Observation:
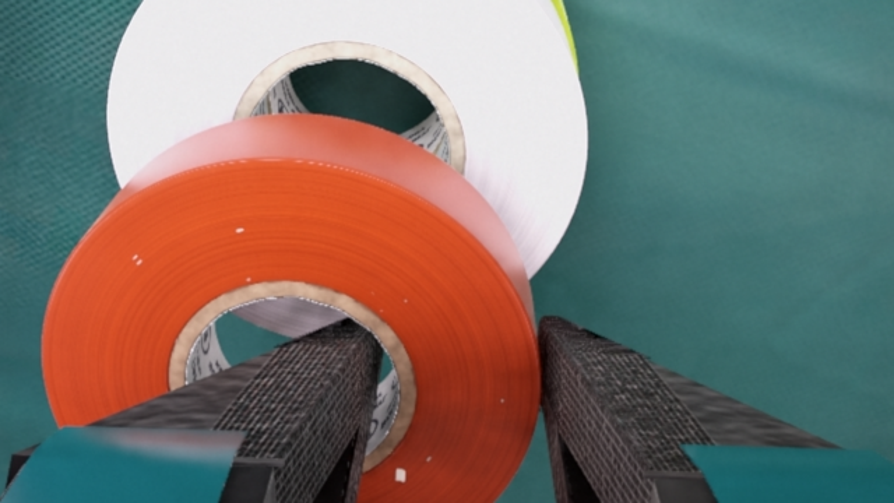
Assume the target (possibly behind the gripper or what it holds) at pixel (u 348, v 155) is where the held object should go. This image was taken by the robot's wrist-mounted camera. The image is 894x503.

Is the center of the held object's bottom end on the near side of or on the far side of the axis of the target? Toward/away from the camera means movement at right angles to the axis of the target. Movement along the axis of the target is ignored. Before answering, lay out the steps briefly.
Leading end at (309, 326), target at (348, 155)
Gap along the axis ≈ 6.9 mm
Pushed straight on, it lands at (315, 303)
Its miss has a component of 151.1 px to the far side
Scale that way ≈ 5.16 px/mm
Offset = 151.1 / 5.16 = 29.3 mm
Final answer: far side
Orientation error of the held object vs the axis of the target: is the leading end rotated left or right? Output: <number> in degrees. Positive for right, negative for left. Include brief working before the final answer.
Leading end at (309, 326)
10 mm back along its center line: (301, 358)
If it were straight, that would be at (301, 363)
The difference has a component of 1.3 px left
At about 6.33 px/mm, that's 1.3 / 6.33 = 0.2 mm
Its back end leans asin(0.2 / 10) = 1° that way, so its leading end points right
Final answer: 1
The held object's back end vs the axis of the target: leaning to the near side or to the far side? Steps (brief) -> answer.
Leading end at (309, 326)
10 mm back along its center line: (301, 358)
If it were straight, that would be at (301, 363)
The difference has a component of 3.8 px to the near side
At about 4.98 px/mm, that's 3.8 / 4.98 = 0.8 mm
Its back end leans asin(0.8 / 10) = 5° that way, so its leading end points to the far side
Final answer: near side
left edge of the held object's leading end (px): (85, 275)
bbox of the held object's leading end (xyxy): [84, 114, 532, 500]
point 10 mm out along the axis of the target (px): (341, 184)
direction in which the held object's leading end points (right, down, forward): [0.01, -0.45, 0.89]
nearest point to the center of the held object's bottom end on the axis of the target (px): (343, 175)
